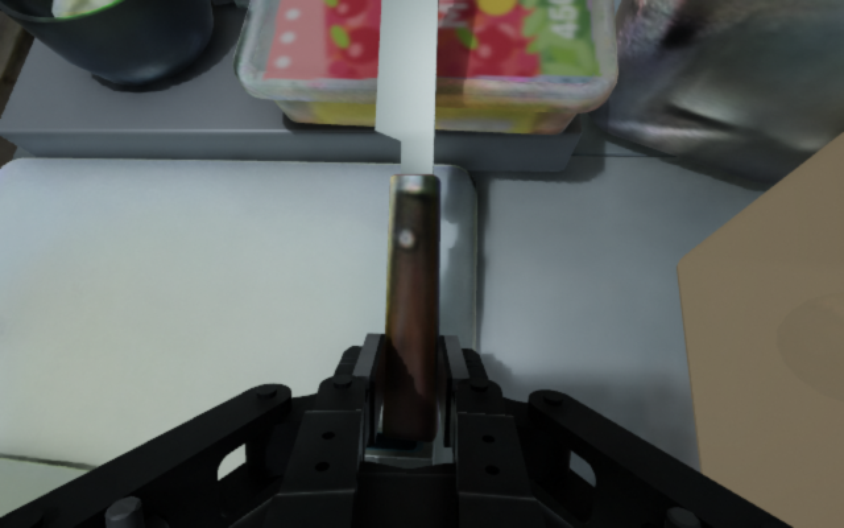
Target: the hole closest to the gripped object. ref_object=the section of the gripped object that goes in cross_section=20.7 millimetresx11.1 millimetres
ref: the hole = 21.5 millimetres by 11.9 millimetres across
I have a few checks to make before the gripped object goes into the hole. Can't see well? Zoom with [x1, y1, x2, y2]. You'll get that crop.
[290, 280, 510, 500]
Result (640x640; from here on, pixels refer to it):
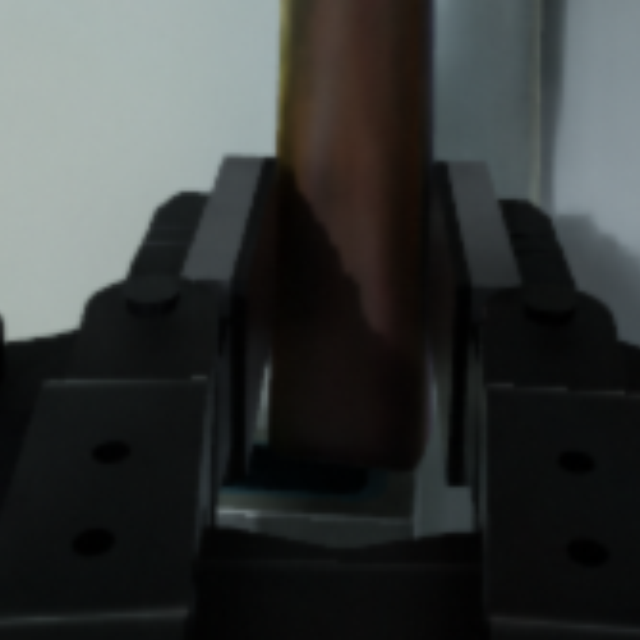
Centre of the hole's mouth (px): [287, 468]
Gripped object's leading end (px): [349, 452]
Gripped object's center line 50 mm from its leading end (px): [357, 75]
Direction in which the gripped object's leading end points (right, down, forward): [-0.02, 1.00, 0.09]
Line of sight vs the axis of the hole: 63°
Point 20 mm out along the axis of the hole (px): [290, 318]
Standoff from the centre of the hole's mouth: 0.002 m
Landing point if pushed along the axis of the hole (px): [349, 467]

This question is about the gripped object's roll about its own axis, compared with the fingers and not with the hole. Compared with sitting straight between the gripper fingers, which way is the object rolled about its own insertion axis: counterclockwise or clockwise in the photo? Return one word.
clockwise

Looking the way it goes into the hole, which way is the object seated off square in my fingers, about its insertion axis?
Clockwise

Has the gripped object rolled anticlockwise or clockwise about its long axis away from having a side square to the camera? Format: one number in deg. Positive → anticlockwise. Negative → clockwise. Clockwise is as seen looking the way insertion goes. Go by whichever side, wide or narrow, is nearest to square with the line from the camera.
-13

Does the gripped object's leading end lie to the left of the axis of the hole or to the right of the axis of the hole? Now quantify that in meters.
Right, 0.008 m

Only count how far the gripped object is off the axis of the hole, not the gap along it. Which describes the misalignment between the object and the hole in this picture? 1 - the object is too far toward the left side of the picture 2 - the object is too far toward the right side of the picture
2

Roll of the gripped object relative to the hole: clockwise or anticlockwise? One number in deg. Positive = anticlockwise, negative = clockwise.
-8

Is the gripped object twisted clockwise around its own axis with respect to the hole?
Yes

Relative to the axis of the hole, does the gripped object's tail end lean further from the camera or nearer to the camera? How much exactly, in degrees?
Nearer, 1°
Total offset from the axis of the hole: 0.008 m
